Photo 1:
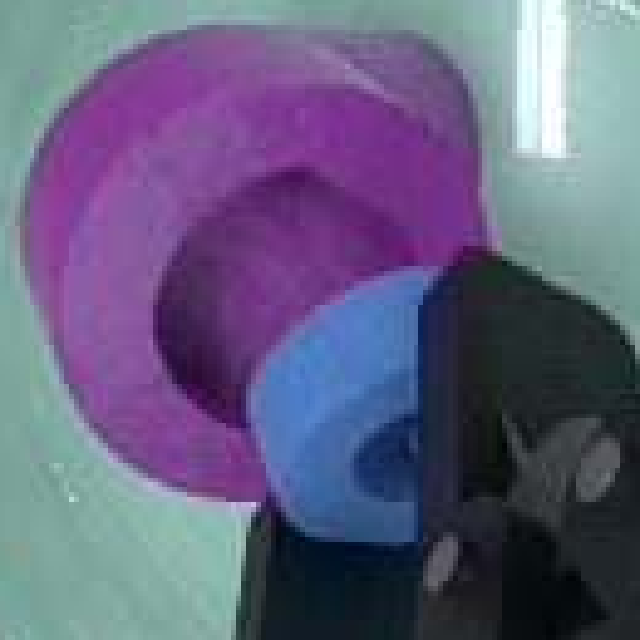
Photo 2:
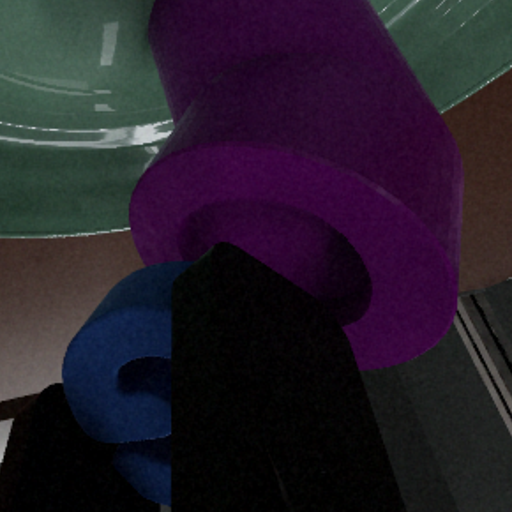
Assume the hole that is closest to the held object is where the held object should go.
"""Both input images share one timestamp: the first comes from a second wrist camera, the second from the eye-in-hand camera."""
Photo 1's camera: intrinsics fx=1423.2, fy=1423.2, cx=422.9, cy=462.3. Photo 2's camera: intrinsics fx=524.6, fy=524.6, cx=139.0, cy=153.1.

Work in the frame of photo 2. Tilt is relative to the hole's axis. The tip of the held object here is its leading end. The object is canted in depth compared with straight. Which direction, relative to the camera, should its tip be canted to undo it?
Toward the camera

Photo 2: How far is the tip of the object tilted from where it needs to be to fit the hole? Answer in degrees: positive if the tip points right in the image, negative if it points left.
-2°

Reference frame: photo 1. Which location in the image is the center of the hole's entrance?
(285, 307)

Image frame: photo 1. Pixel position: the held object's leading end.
(383, 372)

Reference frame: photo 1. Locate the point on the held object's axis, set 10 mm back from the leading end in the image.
(412, 443)

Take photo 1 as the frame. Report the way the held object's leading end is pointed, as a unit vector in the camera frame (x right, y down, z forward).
[-0.32, -0.78, 0.54]

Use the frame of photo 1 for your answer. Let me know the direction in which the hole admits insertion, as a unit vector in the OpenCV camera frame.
[-0.37, -0.48, 0.80]

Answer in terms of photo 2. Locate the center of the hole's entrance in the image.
(270, 272)

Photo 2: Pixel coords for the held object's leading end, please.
(199, 357)

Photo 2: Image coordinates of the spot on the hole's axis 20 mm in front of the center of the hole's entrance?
(231, 377)

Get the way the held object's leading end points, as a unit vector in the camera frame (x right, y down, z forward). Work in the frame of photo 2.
[0.36, -0.29, 0.89]

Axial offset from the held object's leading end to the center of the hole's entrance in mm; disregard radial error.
19.5 mm

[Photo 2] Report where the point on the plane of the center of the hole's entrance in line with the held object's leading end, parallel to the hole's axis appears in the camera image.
(241, 258)

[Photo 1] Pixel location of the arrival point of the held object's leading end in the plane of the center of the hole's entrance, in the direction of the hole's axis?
(327, 302)

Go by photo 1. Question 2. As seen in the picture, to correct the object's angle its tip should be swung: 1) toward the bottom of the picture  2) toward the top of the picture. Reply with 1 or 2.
1

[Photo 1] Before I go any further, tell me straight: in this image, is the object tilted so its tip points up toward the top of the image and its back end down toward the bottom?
Yes
